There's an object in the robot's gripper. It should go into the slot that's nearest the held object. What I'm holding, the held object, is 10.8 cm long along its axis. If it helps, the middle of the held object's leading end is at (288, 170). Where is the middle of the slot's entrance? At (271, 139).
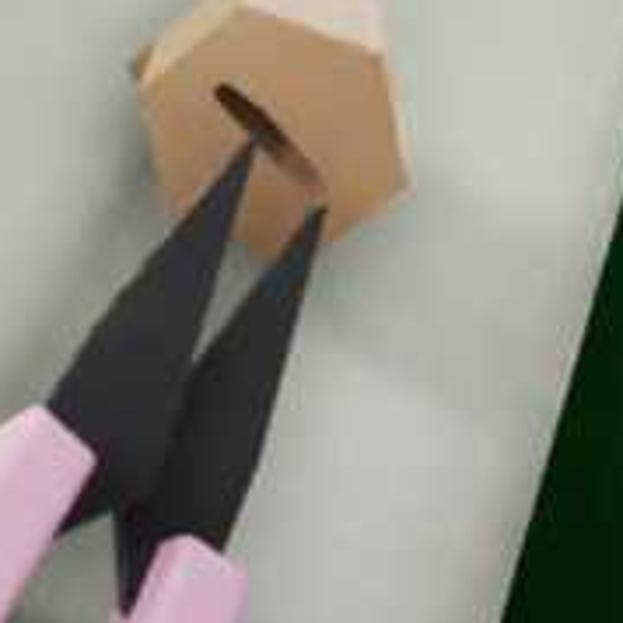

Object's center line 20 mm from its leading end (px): (198, 347)
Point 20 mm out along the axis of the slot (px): (254, 243)
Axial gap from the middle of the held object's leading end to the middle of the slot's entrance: 3 mm
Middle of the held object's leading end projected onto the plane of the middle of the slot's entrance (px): (290, 155)
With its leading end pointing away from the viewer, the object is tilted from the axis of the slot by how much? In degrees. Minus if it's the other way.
-28
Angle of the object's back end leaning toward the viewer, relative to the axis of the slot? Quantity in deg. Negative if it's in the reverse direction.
-28
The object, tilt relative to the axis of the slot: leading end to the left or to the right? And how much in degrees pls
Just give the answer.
16 degrees right
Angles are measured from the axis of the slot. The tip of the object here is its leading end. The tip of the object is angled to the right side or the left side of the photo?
It is angled to the right side.
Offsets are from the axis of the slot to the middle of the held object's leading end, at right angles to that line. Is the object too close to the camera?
No.
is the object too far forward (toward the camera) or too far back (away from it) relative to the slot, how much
too far back, 1 mm
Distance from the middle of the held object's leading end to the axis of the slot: 2 mm
